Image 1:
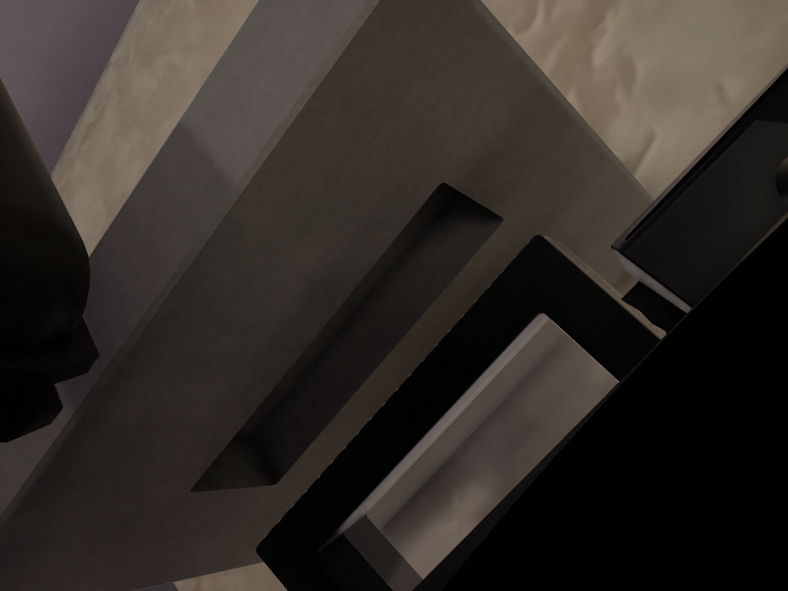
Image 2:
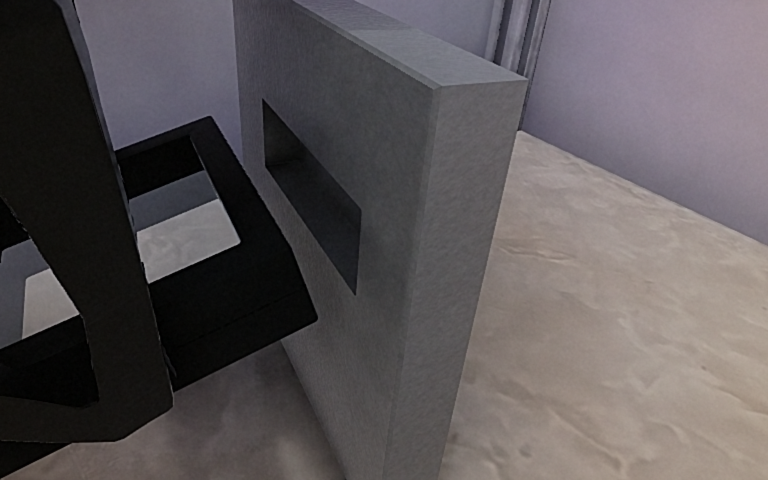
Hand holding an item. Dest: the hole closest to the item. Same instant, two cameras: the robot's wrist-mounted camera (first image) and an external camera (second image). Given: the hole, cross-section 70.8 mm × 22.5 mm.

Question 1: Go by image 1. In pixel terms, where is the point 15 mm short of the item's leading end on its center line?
[470, 459]
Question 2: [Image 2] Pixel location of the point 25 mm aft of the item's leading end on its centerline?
[158, 245]
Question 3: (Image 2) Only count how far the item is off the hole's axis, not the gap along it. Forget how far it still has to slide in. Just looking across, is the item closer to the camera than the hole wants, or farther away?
closer
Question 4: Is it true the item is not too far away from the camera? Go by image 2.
Yes
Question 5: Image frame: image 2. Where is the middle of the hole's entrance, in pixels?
[302, 183]
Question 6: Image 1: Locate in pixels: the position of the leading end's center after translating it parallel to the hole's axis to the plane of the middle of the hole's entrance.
[365, 340]
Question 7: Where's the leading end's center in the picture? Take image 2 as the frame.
[258, 202]
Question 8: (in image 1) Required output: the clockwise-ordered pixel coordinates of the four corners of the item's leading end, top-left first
[537, 230], [558, 239], [312, 509], [251, 550]
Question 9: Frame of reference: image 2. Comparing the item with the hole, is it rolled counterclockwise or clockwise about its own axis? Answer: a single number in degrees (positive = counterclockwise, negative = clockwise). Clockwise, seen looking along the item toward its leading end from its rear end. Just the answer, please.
-1
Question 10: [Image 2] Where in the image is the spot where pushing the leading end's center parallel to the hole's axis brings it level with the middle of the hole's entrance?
[307, 195]
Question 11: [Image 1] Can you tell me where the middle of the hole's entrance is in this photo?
[346, 356]
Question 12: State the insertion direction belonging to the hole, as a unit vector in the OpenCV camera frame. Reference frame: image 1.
[-0.56, -0.66, 0.51]
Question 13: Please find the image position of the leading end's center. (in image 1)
[406, 393]
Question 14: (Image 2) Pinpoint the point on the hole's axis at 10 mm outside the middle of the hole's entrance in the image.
[264, 188]
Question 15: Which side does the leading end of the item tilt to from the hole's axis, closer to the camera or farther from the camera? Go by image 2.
closer
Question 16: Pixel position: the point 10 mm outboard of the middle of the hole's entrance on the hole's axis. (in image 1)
[376, 397]
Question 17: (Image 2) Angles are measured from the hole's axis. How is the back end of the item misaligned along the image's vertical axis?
Tilted down
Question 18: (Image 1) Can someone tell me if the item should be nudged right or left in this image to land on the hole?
It should be nudged left.
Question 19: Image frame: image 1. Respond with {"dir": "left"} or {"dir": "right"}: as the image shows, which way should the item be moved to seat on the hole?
{"dir": "left"}
